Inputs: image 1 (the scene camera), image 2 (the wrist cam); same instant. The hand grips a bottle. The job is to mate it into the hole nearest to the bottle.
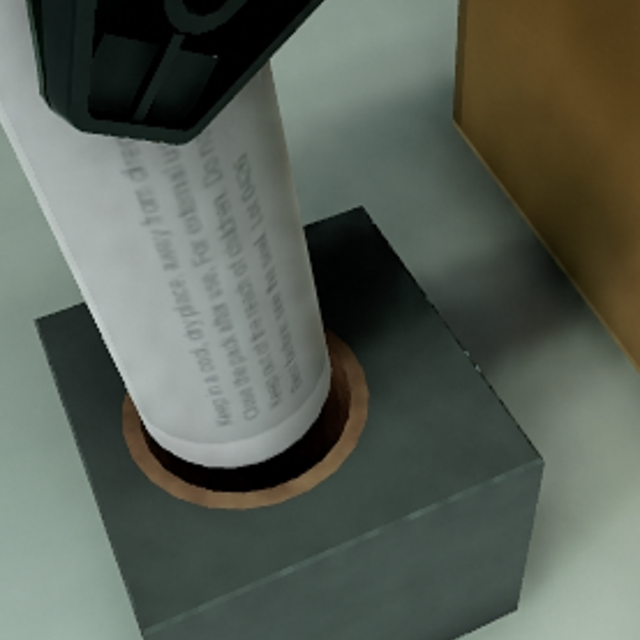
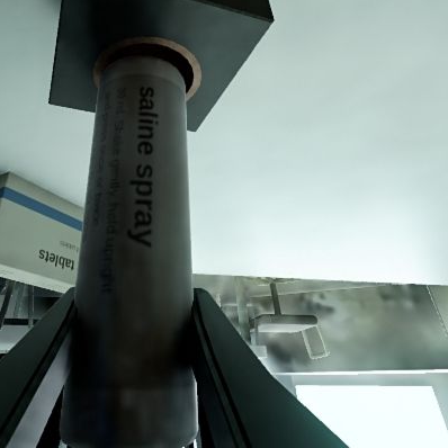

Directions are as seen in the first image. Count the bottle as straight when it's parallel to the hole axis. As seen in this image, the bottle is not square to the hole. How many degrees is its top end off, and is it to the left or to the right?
4 degrees, to the left
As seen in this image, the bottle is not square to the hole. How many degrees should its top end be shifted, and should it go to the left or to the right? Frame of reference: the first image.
4 degrees, to the right
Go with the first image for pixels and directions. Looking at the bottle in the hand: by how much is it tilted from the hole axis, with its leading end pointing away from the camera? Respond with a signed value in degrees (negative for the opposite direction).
2
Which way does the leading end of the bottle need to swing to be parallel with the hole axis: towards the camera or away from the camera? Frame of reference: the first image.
Towards
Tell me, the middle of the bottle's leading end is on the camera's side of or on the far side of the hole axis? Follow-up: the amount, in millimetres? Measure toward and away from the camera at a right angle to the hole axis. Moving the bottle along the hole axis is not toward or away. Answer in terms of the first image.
Far side, 1.4 mm
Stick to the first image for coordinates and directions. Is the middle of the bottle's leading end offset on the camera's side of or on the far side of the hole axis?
Far side
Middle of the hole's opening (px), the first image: [245, 400]
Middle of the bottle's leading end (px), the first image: [237, 389]
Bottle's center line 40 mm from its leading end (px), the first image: [171, 190]
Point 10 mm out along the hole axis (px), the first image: [237, 356]
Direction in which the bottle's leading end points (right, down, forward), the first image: [0.11, 0.63, 0.77]
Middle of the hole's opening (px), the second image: [147, 78]
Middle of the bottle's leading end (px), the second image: [142, 81]
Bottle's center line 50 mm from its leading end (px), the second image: [136, 238]
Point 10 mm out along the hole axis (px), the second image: [146, 102]
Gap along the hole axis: 1.2 mm
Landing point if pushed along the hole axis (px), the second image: [142, 78]
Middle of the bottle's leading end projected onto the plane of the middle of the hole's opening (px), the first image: [238, 394]
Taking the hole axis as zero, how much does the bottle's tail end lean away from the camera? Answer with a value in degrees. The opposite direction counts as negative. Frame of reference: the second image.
5
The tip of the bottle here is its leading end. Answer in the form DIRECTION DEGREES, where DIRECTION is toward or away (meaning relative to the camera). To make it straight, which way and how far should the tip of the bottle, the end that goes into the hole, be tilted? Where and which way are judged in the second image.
away 5
